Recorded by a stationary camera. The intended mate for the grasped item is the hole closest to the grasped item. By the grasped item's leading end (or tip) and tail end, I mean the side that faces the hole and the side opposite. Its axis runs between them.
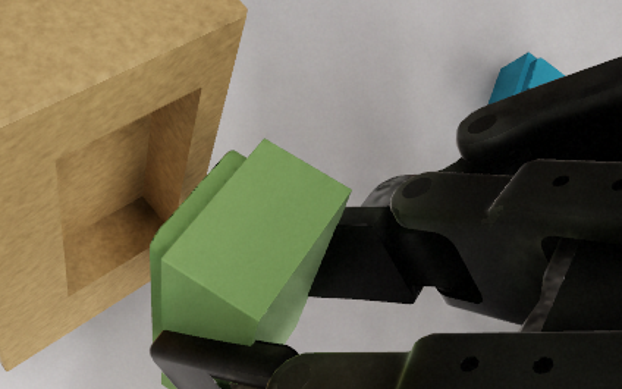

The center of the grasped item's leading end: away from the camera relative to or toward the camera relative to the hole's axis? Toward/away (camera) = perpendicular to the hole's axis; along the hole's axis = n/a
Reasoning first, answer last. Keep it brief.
Leading end at (188, 264), hole at (126, 204)
Gap along the axis ≈ 21.4 mm
Pushed straight in, it lands at (131, 191)
Its miss has a component of 7.9 px toward the camera
Scale that way ≈ 1.75 px/mm
Offset = 7.9 / 1.75 = 4.5 mm
=> toward

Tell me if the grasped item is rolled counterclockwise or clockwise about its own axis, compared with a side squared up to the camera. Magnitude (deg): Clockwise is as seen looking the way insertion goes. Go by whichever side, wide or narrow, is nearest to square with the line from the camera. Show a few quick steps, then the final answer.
Across its leading end, its midline runs from (150, 311) to (223, 221)
Square to the camera, that would run from (153, 317) to (222, 212)
So it's rolled about 24° clockwise
=> clockwise, 24 degrees

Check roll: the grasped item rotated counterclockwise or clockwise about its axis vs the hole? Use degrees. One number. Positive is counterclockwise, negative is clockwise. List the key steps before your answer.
Across its leading end, its midline runs from (150, 311) to (223, 221)
Matched to the hole, that would run from (150, 310) to (223, 222)
So it's rolled about 1° counterclockwise
=> 1

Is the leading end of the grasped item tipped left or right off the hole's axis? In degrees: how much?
left, 18 degrees

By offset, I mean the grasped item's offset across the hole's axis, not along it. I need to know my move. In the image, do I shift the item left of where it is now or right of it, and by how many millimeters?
Left of it, 2.5 mm
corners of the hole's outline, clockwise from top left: (55, 160), (202, 86), (172, 233), (68, 297)
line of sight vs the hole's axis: 67 degrees
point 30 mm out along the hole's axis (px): (206, 306)
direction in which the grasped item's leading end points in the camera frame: [-0.84, -0.51, 0.17]
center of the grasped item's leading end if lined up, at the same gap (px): (182, 276)
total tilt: 18 degrees
